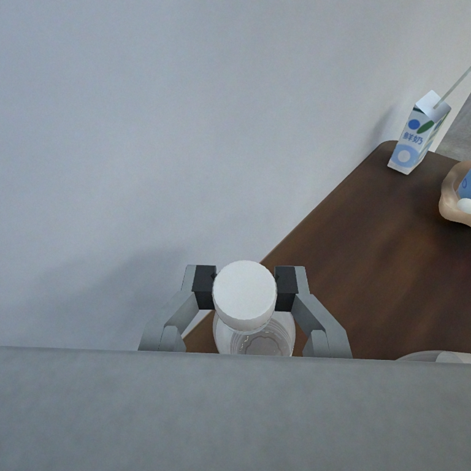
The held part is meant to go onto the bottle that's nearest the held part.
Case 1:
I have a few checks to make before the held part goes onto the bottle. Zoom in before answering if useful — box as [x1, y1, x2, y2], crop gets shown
[200, 260, 320, 380]
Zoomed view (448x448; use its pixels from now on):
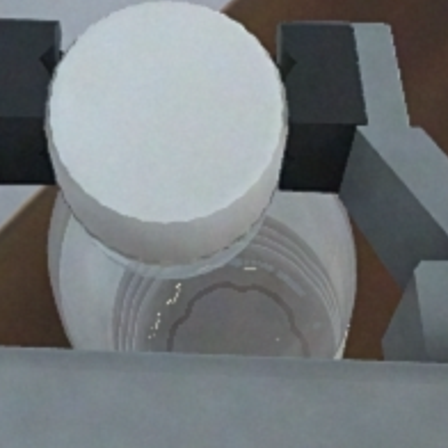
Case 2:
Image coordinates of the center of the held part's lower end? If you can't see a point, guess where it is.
[167, 152]
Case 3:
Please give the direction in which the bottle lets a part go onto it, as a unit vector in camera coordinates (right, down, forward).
[0.15, 0.56, 0.82]
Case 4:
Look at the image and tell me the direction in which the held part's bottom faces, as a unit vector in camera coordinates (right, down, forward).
[0.05, 0.56, 0.83]
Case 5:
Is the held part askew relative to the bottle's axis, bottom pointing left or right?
Left
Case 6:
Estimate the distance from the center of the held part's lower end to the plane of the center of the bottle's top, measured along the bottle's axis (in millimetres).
18.3 mm
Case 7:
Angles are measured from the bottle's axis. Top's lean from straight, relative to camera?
2° toward the camera.
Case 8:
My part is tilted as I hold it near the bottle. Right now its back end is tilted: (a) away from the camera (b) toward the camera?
b
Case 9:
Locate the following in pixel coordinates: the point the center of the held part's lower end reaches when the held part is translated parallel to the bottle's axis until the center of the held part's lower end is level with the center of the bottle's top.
[181, 192]
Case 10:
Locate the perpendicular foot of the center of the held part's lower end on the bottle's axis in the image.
[154, 124]
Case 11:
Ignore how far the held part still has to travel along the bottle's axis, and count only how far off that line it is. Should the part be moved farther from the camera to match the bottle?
Yes
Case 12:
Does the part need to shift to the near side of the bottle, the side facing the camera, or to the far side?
far
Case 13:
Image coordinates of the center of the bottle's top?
[169, 166]
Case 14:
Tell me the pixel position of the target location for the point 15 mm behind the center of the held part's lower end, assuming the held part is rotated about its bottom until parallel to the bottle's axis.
[153, 112]
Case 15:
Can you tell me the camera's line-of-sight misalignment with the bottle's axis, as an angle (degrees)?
20°
